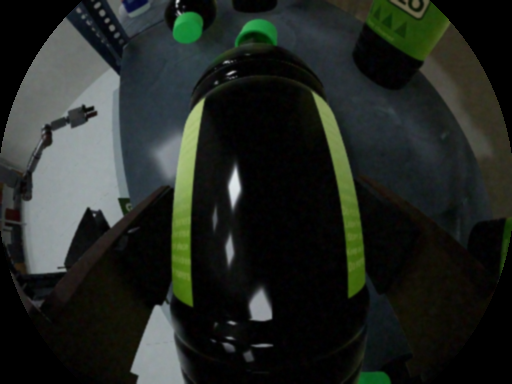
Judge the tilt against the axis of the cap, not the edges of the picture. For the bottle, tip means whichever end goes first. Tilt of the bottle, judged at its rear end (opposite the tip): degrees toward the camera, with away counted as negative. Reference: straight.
7°
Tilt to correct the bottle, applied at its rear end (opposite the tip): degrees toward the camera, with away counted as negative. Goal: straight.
-7°
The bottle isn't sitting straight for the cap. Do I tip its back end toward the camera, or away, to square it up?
Away
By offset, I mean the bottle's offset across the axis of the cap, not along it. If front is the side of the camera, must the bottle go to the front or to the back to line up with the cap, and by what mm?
To the front, 1.5 mm.
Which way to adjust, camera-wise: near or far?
Near.
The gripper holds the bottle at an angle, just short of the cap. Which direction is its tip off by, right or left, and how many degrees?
Left, 9 degrees
